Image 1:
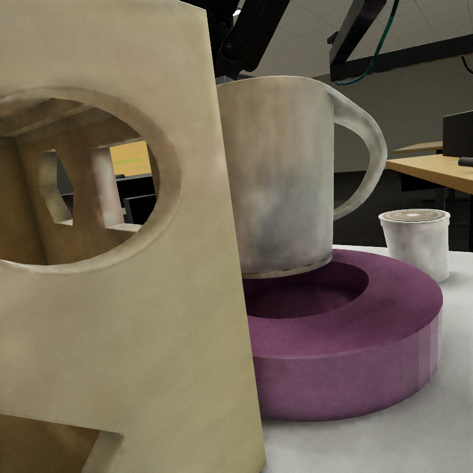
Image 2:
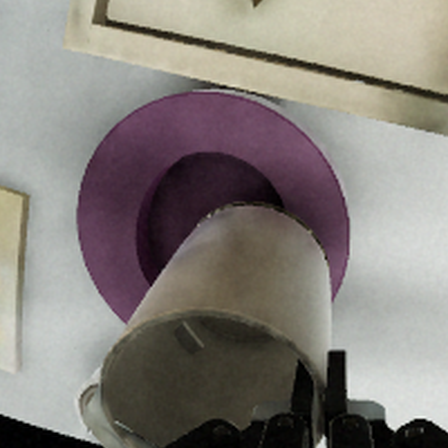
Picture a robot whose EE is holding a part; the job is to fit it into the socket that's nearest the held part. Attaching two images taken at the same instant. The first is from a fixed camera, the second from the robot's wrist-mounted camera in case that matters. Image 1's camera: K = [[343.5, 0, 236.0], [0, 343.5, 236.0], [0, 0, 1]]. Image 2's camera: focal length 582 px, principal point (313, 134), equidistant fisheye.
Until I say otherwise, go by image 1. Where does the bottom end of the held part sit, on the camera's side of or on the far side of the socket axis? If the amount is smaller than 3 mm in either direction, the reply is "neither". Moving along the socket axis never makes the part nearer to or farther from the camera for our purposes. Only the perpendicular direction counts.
far side
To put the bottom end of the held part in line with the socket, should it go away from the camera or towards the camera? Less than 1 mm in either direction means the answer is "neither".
towards
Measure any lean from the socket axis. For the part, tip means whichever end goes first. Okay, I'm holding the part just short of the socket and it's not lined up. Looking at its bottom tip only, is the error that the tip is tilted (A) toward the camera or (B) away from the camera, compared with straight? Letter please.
A
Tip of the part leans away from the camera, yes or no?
No
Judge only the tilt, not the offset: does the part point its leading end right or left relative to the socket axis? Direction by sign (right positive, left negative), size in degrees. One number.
-2
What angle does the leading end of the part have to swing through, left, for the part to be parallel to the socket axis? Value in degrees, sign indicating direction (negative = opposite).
-2
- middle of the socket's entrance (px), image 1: (295, 284)
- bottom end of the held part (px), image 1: (271, 261)
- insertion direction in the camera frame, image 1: [0.12, 0.97, 0.23]
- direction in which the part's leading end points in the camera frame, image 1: [0.08, 0.99, 0.15]
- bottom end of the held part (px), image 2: (248, 278)
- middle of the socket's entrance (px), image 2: (205, 235)
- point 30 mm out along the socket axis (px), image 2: (189, 254)
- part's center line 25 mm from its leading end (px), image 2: (240, 302)
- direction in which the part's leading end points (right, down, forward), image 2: [0.06, -0.21, 0.98]
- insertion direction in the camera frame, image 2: [0.06, -0.11, 0.99]
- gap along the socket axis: 0.0056 m
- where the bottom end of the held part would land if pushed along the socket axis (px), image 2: (250, 274)
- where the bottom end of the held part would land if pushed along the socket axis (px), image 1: (272, 269)
